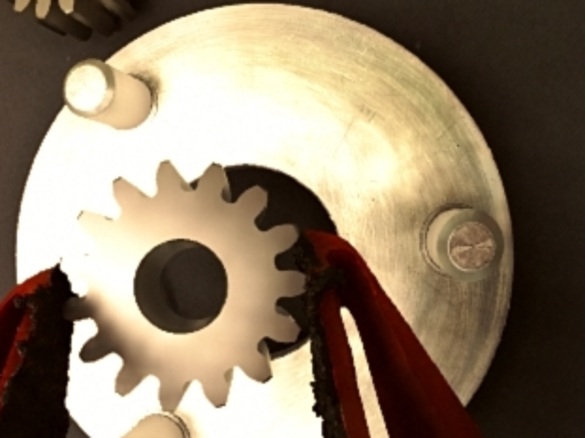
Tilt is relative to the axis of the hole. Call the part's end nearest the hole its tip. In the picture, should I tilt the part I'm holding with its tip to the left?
No
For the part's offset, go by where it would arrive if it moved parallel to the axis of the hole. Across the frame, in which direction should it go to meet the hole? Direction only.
right
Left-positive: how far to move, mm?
-2.6 mm
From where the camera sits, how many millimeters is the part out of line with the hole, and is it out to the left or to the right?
2.6 mm, to the left
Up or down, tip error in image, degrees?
Down 6°
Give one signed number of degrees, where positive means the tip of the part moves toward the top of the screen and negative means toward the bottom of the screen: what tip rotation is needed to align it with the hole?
6
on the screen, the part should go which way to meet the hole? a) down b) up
b
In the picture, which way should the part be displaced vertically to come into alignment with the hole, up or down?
Up
